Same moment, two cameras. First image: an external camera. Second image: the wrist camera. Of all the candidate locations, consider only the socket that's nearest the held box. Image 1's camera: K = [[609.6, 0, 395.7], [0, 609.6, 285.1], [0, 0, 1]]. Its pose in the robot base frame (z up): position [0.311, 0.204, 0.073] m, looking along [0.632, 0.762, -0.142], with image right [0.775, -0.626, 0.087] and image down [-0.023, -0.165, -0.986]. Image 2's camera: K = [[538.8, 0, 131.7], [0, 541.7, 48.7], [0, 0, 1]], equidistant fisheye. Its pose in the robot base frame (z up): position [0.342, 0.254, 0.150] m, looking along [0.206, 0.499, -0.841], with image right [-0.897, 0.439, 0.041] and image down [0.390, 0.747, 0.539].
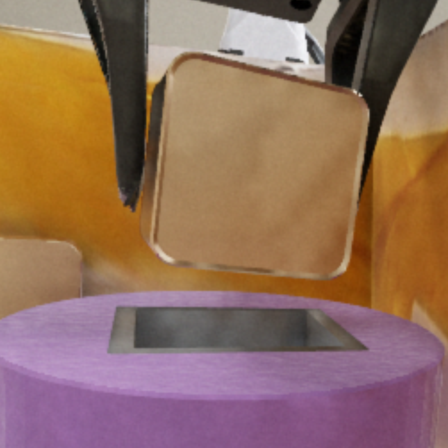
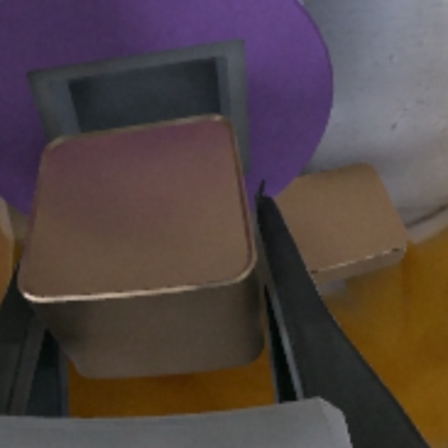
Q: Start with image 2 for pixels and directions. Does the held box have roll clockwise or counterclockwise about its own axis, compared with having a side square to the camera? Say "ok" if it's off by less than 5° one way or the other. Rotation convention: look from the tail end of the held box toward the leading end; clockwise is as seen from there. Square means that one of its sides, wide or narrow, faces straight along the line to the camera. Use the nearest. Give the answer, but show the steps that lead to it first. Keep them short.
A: Across its leading end, its midline runs from (74, 188) to (231, 167)
Square to the camera, that would run from (71, 178) to (231, 177)
So it's rolled about 11° counterclockwise
Final answer: Counterclockwise
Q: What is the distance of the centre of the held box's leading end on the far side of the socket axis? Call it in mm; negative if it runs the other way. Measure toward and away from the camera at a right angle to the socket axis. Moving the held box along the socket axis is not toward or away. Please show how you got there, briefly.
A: Image 2: leading end at (151, 178), socket at (147, 128)
Image 1: leading end at (237, 265), socket at (234, 326)
Let g be the gap along the axis, d the offset away from image 2's camera, and s the offset to the right in image 2
s ≈ -0.2 mm
In image 2 it looks 13.1 mm out along the axis: 0.66 g + 0.75 d = 13.1
In image 1 it looks 15.9 mm out along the axis: 0.97 g + 0.22 d - 0.02 s = 15.9
Solving: g = 15.5 mm, d = 3.8 mm
Final answer: 3.8
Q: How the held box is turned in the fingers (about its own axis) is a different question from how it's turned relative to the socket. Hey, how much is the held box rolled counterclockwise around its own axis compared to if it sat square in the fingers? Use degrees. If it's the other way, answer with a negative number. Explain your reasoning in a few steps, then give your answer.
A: Across its leading end, its midline runs from (74, 188) to (231, 167)
Square in the fingers, that would run from (73, 184) to (231, 171)
So it's rolled about 4° counterclockwise
Final answer: 4
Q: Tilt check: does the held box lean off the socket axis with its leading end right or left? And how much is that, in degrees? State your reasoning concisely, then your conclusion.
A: Leading end at (151, 178)
30 mm back along its center line: (151, 276)
If it were straight, that would be at (160, 274)
The difference has a component of 8.6 px left
At about 4.49 px/mm, that's 8.6 / 4.49 = 1.9 mm
Its tail end leans asin(1.9 / 30) = 4° that way, so its leading end points right
Final answer: Right, 4°
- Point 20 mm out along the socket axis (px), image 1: (238, 248)
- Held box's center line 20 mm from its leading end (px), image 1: (246, 187)
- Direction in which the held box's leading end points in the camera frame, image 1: [-0.14, 0.98, 0.11]
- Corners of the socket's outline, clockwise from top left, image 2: (46, 82), (227, 54), (234, 166), (79, 189)
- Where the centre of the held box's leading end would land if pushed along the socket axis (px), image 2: (147, 139)
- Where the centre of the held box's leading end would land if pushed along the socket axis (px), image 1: (234, 323)
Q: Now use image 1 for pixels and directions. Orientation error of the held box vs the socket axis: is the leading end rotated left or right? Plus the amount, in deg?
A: Left, 4°
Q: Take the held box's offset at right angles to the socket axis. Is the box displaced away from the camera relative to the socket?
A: Yes
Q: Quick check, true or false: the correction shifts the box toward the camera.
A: True
